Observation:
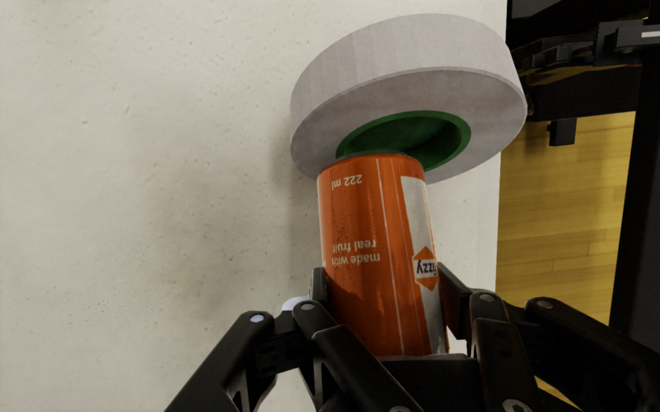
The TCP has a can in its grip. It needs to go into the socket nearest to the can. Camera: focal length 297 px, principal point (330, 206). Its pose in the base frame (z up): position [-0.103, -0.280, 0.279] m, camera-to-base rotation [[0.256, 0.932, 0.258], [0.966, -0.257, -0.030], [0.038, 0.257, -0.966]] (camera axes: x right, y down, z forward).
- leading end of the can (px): (367, 165)
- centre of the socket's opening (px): (400, 151)
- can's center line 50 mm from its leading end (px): (377, 256)
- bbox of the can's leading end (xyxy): [324, 148, 412, 179]
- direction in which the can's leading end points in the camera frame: [-0.07, -0.97, 0.21]
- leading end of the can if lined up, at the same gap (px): (401, 160)
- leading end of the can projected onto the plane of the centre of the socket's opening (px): (366, 156)
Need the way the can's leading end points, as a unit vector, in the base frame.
[-0.87, 0.17, -0.46]
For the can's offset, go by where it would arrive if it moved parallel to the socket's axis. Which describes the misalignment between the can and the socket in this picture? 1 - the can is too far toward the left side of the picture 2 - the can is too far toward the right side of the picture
1
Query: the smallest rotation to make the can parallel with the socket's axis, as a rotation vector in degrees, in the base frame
[-1, -7, -1]
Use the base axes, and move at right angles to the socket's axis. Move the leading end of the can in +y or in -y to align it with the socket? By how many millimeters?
+y, 18.3 mm
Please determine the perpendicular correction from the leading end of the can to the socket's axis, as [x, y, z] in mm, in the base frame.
[1.6, 18.3, 3.3]
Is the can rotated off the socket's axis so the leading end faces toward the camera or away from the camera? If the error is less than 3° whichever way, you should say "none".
toward
